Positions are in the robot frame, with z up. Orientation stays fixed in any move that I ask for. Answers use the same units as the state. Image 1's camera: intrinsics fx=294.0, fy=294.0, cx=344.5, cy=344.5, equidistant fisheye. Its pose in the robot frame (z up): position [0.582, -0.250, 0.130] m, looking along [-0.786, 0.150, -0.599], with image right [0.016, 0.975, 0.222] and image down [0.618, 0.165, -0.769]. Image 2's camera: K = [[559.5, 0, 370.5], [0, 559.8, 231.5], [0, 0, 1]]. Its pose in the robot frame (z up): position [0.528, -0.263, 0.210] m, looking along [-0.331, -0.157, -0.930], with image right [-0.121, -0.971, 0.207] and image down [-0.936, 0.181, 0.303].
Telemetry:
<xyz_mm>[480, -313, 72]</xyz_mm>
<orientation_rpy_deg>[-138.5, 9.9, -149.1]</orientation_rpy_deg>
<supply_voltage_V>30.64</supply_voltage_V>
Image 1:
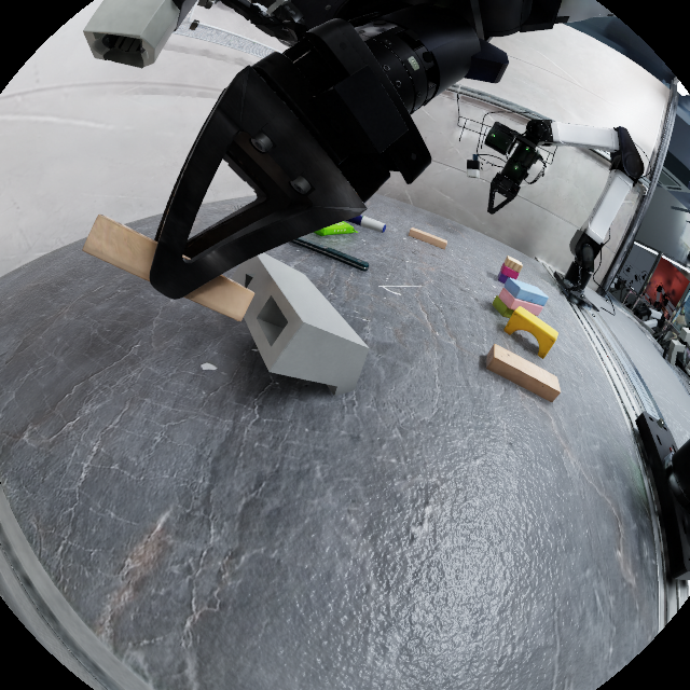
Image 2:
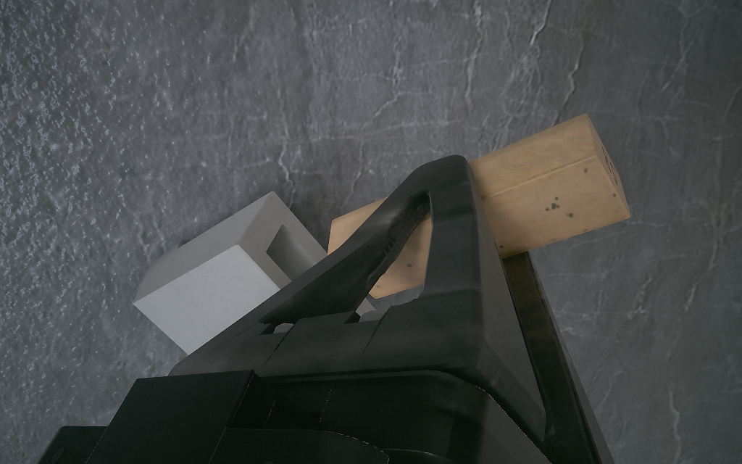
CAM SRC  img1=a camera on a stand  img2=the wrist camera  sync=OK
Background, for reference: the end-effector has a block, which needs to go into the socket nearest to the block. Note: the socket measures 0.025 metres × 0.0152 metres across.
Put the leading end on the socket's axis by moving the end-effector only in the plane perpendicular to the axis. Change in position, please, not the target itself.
[5, 3, -1]

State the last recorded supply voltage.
30.64 V
